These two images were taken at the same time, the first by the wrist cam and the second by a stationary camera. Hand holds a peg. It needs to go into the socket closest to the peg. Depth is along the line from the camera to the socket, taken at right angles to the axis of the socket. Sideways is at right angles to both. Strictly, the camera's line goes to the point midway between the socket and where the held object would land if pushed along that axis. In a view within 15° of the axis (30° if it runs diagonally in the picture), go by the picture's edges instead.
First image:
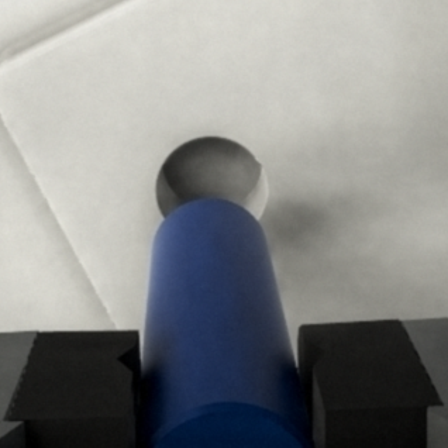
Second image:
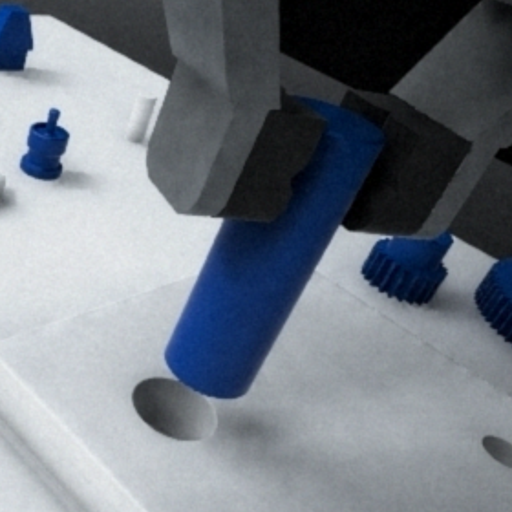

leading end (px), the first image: (209, 253)
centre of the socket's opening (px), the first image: (211, 190)
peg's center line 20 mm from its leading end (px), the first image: (214, 324)
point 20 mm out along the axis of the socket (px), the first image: (210, 245)
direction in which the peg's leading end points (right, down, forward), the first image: [-0.03, -0.12, 0.99]
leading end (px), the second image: (206, 369)
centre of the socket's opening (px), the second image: (174, 407)
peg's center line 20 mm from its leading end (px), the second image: (251, 279)
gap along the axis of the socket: 13.7 mm
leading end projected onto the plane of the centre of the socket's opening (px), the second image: (181, 422)
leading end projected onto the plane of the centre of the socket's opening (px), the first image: (210, 215)
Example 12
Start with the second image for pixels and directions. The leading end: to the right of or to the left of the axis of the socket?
right
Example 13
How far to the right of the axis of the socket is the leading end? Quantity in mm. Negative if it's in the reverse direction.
2.3
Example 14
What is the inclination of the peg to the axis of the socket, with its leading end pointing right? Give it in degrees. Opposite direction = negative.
-1
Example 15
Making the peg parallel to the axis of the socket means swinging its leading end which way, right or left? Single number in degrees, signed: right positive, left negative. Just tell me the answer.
1
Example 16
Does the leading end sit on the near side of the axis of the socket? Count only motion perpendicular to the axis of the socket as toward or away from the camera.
yes
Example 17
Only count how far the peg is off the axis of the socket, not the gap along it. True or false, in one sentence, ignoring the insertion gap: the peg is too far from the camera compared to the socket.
False, it is not too far from the camera.
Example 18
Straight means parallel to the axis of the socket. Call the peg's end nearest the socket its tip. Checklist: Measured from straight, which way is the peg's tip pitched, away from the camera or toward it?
The tip is pitched 2° toward the camera.
